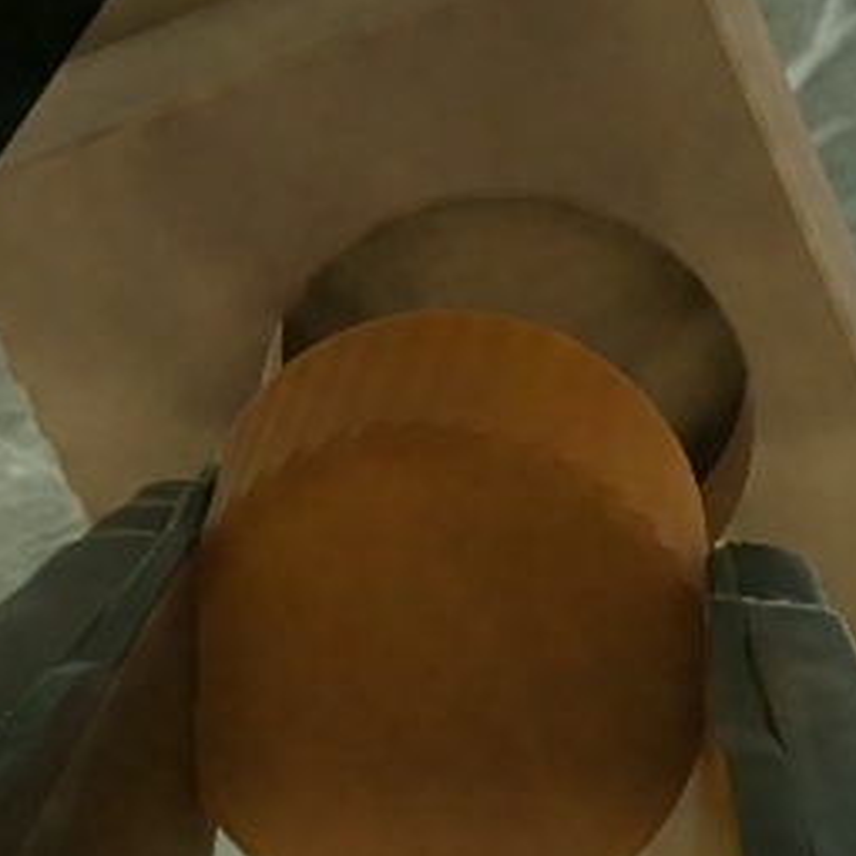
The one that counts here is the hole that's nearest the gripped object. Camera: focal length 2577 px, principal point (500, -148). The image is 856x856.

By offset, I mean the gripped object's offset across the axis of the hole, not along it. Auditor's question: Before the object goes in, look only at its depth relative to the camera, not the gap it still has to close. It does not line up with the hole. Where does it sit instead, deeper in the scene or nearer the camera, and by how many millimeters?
Deeper in the scene, 3 mm

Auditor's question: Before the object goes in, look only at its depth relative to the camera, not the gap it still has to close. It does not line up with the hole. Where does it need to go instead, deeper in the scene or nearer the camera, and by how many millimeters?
Nearer the camera, 3 mm

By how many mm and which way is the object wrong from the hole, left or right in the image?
2 mm left

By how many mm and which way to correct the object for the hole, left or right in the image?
2 mm right

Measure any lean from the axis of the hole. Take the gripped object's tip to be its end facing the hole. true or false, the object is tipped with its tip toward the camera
false
